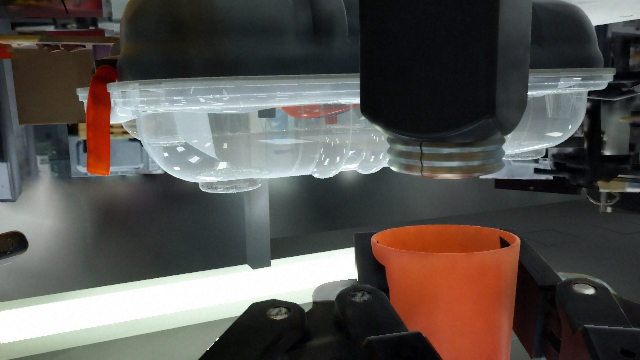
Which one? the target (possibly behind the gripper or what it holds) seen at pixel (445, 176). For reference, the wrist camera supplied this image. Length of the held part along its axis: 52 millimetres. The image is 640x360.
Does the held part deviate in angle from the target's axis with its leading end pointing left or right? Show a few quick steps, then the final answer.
Leading end at (443, 235)
30 mm back along its center line: (446, 340)
If it were straight, that would be at (441, 336)
The difference has a component of 4.9 px right
At about 3.6 px/mm, that's 4.9 / 3.6 = 1.4 mm
Its back end leans asin(1.4 / 30) = 3° that way, so its leading end points left
Final answer: Left
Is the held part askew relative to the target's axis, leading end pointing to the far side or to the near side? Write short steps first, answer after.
Leading end at (443, 235)
30 mm back along its center line: (446, 340)
If it were straight, that would be at (441, 336)
The difference has a component of 3.7 px to the near side
At about 1.58 px/mm, that's 3.7 / 1.58 = 2.3 mm
Its back end leans asin(2.3 / 30) = 4° that way, so its leading end points to the far side
Final answer: Far side
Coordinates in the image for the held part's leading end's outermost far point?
(443, 223)
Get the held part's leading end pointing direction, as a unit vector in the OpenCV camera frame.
[-0.05, -1.00, -0.08]
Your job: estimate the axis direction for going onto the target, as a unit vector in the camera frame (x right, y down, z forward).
[-0.02, -0.99, -0.17]
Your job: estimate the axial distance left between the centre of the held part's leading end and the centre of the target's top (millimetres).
17.1 mm
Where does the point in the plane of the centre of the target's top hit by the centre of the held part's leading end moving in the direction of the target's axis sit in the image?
(444, 175)
